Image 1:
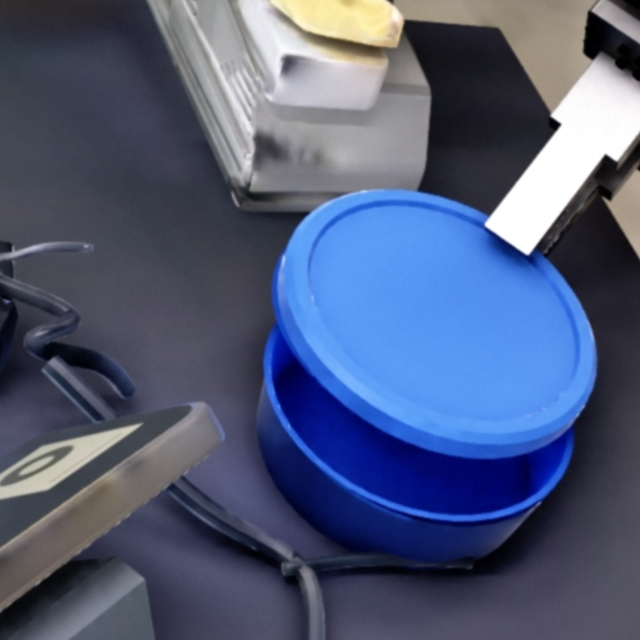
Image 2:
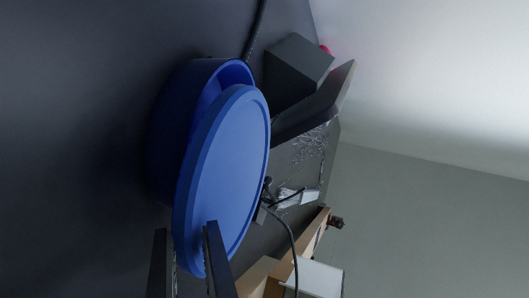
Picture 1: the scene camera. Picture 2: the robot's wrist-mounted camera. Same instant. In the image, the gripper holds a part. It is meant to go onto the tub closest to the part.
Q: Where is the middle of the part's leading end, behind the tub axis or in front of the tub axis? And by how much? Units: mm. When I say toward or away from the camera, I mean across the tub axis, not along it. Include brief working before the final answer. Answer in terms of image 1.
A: Image 1: leading end at (437, 325), tub at (424, 392)
Image 2: leading end at (224, 177), tub at (227, 141)
Let g be the gap along the axis, d the offset away from image 1's camera, and s the offset to the right in image 1
s ≈ -4.5 mm
In image 1 it looks 19.1 mm out along the axis: 0.73 g + 0.68 d = 19.1
In image 2 it looks 2.9 mm out along the axis: 0.92 g - 0.24 d - 0.3 s = 2.9
Solving: g = 7.0 mm, d = 20.5 mm
=> 20.5 mm behind

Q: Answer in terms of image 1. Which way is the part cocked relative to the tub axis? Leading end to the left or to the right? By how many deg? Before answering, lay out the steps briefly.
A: Leading end at (437, 325)
10 mm back along its center line: (449, 300)
If it were straight, that would be at (448, 300)
The difference has a component of 0.2 px to the right
At about 3.56 px/mm, that's 0.2 / 3.56 = 0.1 mm
Its back end leans asin(0.1 / 10) = 1° that way, so its leading end points to the left
=> 1° left
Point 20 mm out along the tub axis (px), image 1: (447, 343)
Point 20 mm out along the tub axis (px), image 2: (260, 149)
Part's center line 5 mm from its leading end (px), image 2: (233, 179)
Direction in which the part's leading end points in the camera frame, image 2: [-0.93, -0.22, 0.28]
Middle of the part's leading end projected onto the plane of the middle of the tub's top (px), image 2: (212, 174)
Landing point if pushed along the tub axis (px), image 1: (429, 342)
